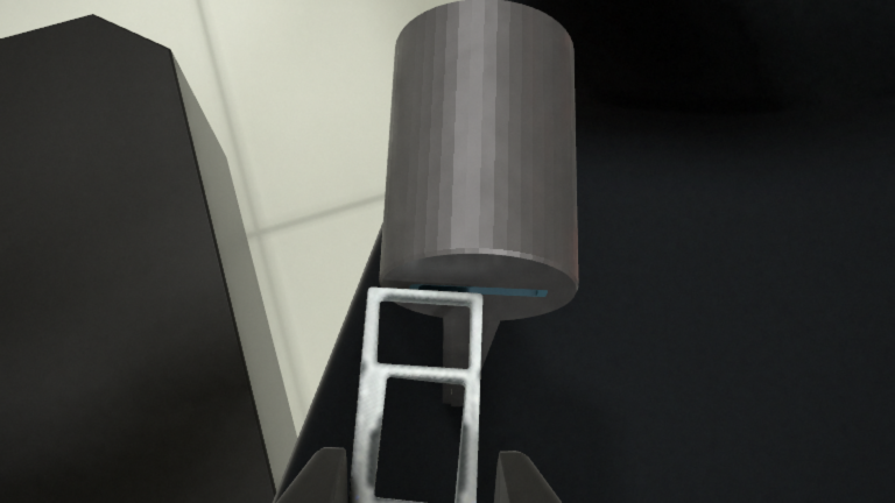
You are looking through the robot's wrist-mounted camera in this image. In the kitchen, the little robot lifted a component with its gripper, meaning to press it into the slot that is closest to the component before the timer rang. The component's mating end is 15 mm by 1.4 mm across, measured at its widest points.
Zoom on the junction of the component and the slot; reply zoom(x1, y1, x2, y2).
zoom(270, 113, 660, 503)
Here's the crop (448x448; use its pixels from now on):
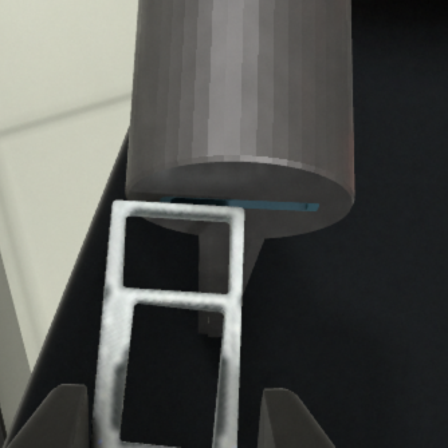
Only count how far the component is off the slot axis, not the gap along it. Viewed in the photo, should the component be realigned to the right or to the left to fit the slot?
Right
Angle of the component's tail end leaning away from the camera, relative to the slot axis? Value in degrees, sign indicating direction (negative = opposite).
2
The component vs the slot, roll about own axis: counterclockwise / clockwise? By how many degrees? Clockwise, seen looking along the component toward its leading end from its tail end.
5 deg clockwise
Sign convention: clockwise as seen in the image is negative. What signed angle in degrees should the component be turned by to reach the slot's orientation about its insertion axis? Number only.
5
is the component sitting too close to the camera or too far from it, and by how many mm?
too close to the camera, 5.2 mm
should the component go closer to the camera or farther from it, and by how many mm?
farther from the camera, 5.2 mm
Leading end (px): [178, 203]
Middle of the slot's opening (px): [239, 203]
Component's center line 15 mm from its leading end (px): [172, 338]
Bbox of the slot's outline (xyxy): [170, 197, 308, 210]
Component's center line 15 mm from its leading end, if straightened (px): [172, 337]
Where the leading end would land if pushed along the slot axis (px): [179, 185]
